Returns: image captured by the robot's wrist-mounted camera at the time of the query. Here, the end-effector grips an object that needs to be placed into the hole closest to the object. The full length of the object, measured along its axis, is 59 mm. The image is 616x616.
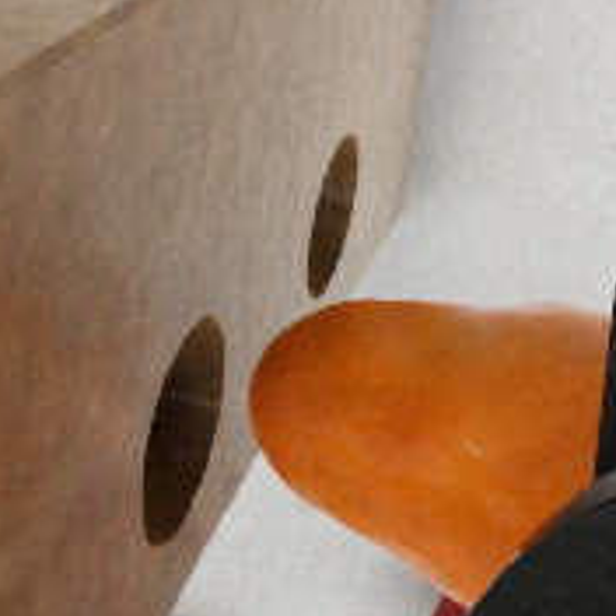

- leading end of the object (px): [258, 375]
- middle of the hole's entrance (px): [184, 431]
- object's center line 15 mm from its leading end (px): [438, 434]
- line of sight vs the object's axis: 67°
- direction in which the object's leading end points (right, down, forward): [-0.94, -0.31, 0.12]
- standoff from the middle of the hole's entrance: 6.4 mm
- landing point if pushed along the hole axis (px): [181, 357]
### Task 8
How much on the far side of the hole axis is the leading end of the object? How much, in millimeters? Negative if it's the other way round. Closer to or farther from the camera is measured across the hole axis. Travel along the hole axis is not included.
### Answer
-5.5
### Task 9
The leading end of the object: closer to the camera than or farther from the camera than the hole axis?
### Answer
closer
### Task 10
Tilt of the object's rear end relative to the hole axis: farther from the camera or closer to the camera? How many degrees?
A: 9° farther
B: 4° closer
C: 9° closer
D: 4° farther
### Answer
C
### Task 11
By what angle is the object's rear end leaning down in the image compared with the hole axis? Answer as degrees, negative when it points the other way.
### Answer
5
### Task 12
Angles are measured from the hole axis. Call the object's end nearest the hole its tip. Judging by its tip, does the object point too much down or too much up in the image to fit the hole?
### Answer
up
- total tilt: 10°
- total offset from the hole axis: 7.8 mm
